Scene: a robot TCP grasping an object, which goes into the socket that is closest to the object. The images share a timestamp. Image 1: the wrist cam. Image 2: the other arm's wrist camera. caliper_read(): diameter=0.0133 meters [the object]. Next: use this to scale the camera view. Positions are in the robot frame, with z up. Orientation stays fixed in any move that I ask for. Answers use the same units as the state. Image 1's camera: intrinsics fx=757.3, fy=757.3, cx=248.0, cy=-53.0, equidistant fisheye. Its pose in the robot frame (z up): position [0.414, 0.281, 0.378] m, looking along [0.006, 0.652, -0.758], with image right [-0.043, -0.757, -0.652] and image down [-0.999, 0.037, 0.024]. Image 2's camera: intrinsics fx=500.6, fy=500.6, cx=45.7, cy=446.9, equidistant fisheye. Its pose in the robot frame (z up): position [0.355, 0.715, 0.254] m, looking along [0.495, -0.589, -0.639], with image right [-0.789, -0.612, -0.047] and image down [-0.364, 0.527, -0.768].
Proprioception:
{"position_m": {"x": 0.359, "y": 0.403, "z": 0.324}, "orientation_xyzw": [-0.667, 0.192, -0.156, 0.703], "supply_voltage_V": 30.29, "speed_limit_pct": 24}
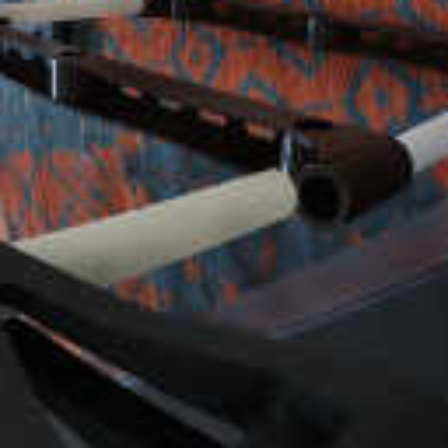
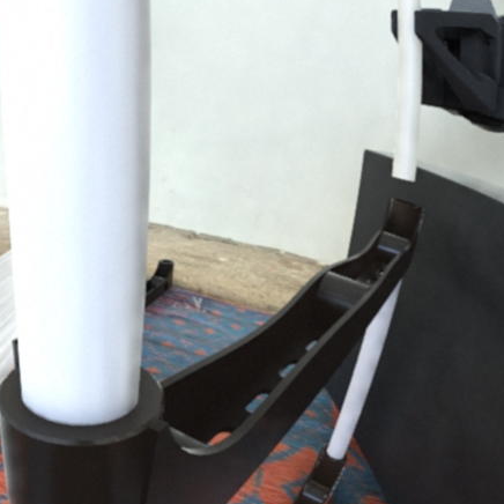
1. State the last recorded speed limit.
24%

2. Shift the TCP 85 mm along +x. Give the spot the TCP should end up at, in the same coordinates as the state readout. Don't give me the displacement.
{"x": 0.444, "y": 0.403, "z": 0.324}
